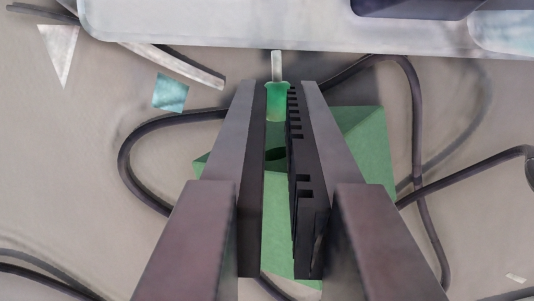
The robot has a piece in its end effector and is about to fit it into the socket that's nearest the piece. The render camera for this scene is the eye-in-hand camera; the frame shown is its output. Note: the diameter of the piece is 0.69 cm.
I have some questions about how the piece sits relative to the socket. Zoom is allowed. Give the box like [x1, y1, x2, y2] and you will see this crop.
[180, 10, 370, 200]
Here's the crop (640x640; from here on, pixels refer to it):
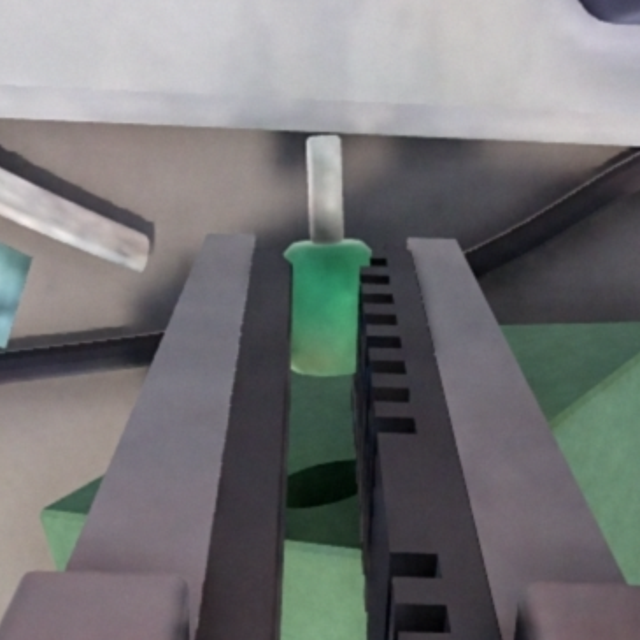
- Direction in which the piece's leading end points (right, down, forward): [0.04, 0.96, 0.29]
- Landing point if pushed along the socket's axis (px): [353, 462]

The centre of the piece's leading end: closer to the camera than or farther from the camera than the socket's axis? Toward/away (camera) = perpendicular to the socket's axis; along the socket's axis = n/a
Farther

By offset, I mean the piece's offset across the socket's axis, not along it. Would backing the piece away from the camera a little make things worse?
Yes
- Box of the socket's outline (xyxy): [268, 459, 380, 508]
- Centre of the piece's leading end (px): [330, 367]

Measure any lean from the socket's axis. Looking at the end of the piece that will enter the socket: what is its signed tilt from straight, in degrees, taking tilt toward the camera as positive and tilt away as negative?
3°

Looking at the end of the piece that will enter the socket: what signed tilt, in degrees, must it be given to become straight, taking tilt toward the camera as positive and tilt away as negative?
-3°

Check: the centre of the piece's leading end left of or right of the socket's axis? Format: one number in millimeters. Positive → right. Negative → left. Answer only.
+2.5

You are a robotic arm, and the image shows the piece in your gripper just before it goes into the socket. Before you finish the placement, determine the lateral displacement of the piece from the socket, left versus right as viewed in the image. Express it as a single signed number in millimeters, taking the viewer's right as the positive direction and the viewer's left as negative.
+2.5 mm
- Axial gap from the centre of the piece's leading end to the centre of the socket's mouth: 7.7 mm
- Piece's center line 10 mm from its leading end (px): [326, 231]
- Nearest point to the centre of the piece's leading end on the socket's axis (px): [300, 386]
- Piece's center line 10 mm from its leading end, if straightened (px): [299, 236]

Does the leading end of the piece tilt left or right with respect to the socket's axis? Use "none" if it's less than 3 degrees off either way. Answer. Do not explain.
Left

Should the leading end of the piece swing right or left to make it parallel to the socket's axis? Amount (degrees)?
11 degrees right
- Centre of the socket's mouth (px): [324, 483]
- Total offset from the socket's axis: 3.9 mm
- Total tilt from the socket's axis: 12 degrees
